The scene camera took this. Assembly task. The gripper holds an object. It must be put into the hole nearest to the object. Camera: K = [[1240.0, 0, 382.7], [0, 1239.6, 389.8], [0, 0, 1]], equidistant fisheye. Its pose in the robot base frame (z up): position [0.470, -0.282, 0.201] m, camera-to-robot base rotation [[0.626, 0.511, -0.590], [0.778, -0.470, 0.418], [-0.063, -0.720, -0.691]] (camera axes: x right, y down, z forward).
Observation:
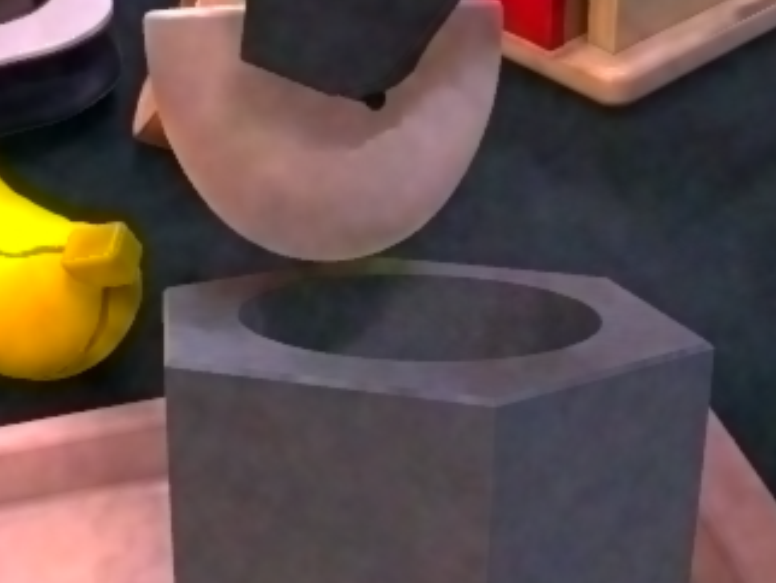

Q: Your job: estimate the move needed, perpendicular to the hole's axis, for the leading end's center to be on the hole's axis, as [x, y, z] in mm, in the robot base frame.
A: [12.2, 3.2, 3.0]

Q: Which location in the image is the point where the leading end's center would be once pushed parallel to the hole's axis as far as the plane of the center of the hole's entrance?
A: (331, 293)

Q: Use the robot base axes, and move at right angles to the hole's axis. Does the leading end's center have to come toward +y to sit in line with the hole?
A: yes

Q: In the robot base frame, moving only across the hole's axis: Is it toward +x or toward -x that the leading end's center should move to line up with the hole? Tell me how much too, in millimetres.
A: 12 mm +x

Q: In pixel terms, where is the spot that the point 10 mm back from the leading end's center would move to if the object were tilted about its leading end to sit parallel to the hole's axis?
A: (332, 170)

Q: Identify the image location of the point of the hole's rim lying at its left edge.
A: (238, 309)

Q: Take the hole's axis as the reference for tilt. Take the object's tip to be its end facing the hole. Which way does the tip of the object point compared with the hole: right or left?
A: Right

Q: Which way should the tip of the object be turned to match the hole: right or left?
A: Left

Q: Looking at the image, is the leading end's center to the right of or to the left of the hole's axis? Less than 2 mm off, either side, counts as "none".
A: left

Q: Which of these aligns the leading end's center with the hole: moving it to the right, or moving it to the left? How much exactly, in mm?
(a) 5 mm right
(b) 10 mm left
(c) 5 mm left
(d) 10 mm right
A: d

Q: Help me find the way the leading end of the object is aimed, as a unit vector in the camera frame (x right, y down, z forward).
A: [0.03, 0.95, 0.32]

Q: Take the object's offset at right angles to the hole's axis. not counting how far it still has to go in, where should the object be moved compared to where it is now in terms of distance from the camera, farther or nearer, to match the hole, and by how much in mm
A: nearer, 8 mm

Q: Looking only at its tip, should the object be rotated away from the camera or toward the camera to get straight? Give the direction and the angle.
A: Toward the camera, 2°

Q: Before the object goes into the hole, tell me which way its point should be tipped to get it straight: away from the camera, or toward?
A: Toward

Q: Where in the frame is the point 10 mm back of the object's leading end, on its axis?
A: (328, 170)

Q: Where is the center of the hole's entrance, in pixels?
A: (420, 311)

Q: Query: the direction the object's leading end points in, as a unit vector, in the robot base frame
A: [0.31, -0.29, -0.91]

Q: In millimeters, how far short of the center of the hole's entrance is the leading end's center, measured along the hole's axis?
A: 4 mm

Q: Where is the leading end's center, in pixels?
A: (331, 256)
